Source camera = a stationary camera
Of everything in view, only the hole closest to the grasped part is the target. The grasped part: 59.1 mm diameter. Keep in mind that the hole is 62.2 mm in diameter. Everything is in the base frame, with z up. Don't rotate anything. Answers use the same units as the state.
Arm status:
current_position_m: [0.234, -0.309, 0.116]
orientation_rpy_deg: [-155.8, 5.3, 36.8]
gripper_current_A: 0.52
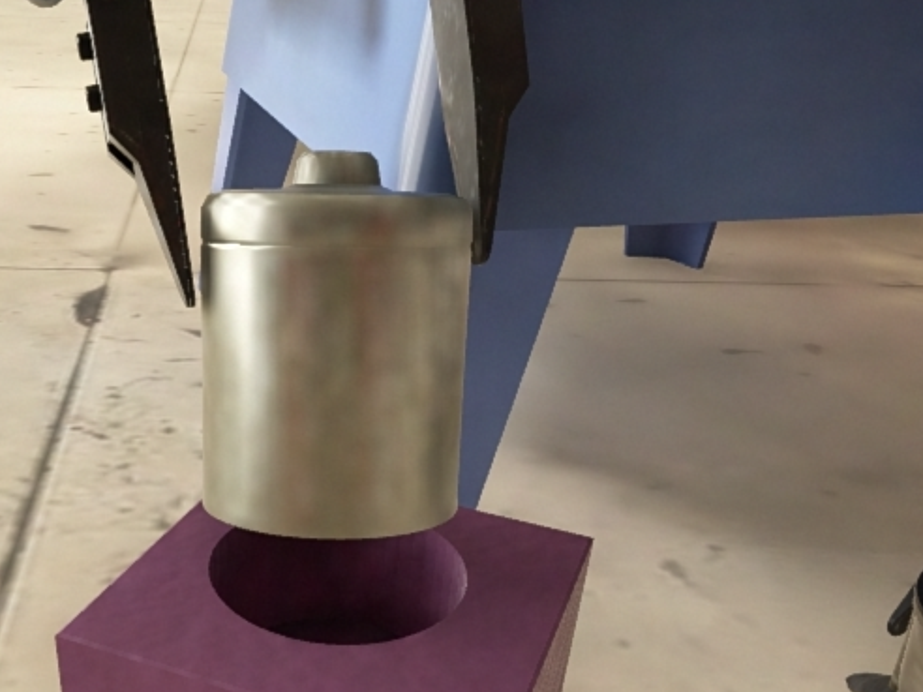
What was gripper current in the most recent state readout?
0.52 A

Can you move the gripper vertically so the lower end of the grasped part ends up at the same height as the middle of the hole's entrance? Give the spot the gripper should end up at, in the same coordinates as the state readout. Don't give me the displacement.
[0.234, -0.309, 0.098]
